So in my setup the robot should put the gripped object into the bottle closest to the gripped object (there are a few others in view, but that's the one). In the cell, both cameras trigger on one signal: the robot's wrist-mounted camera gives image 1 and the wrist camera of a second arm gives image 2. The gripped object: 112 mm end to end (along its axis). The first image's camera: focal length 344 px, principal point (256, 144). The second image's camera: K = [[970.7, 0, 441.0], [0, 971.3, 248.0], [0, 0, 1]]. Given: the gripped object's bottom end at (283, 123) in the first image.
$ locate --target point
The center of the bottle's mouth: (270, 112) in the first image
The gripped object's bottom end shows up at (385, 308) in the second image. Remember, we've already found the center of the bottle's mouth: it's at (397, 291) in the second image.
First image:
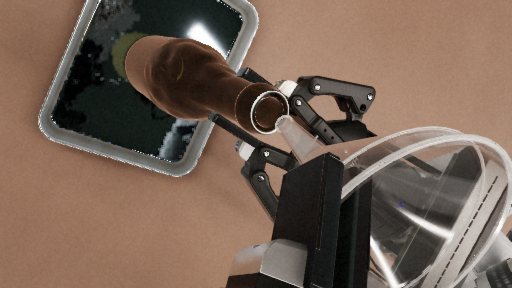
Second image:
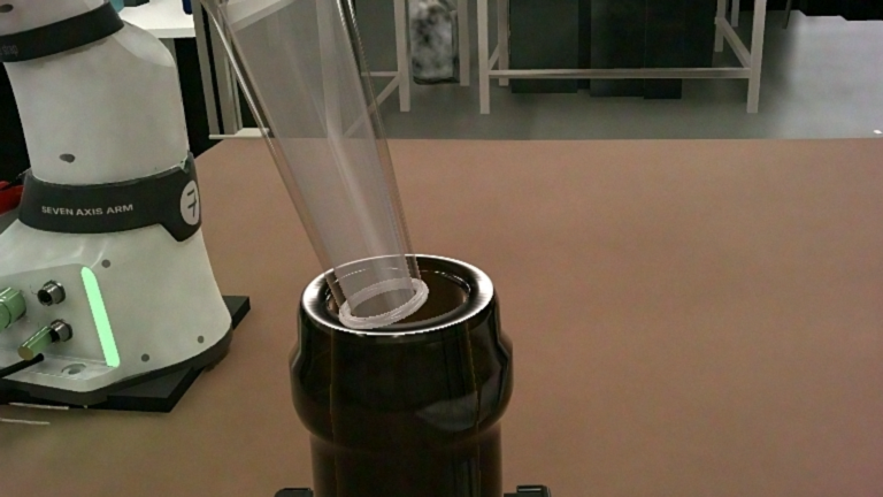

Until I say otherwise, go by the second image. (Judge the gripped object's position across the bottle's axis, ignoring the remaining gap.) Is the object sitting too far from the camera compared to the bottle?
No
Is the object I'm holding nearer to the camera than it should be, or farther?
It's nearer than it should be.
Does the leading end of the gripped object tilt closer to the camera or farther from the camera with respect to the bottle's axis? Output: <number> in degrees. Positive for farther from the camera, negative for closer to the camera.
-1.3
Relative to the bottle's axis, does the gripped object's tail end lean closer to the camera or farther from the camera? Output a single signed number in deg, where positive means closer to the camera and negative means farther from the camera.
-1.3
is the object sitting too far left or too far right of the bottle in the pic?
too far left
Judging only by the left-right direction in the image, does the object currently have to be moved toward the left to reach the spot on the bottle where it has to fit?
No
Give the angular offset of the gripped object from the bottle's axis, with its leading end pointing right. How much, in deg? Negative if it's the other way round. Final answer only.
13.8
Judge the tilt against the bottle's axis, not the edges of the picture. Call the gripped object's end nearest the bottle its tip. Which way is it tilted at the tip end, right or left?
right
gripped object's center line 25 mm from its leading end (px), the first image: (301, 142)
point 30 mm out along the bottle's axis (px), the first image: (298, 124)
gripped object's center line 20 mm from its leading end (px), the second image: (336, 168)
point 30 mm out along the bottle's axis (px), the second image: (384, 84)
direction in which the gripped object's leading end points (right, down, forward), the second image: [0.28, 0.89, 0.35]
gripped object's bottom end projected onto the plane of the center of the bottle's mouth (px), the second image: (386, 326)
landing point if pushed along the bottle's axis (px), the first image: (281, 122)
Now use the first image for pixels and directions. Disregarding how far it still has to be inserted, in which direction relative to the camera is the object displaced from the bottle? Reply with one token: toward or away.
away
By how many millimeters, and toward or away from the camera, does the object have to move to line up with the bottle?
10.8 mm toward the camera.
